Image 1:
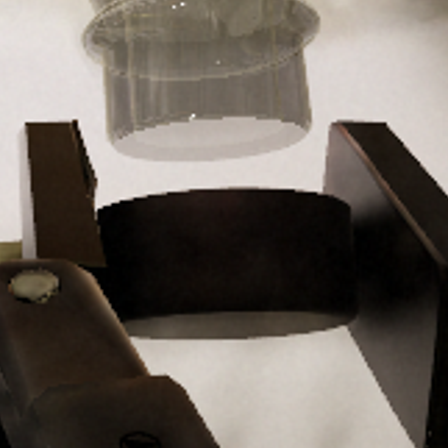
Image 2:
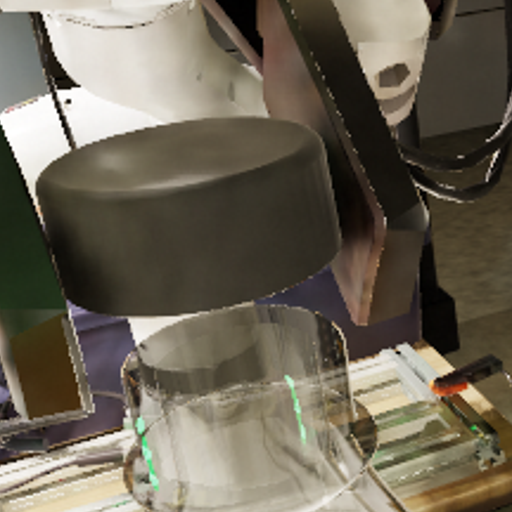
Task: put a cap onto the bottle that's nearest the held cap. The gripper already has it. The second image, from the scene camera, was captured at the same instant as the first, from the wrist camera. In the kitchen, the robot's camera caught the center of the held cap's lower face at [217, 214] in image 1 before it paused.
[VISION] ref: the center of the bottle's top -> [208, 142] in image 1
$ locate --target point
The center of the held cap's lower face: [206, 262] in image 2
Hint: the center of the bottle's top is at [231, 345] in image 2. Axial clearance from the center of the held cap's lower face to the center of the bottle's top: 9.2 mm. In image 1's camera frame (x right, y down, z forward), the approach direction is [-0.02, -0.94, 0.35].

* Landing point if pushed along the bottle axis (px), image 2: [222, 336]

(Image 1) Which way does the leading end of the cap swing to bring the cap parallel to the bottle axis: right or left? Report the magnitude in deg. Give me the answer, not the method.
Left, 0.4°

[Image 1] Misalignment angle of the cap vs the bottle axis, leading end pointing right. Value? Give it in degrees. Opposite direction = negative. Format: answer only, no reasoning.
+0.4

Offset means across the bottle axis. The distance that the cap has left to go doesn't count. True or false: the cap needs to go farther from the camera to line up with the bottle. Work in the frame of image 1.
True

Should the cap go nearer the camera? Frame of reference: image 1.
No
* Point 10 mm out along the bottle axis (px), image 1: [214, 225]
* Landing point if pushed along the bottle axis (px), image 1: [210, 136]
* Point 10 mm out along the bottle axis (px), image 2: [213, 263]
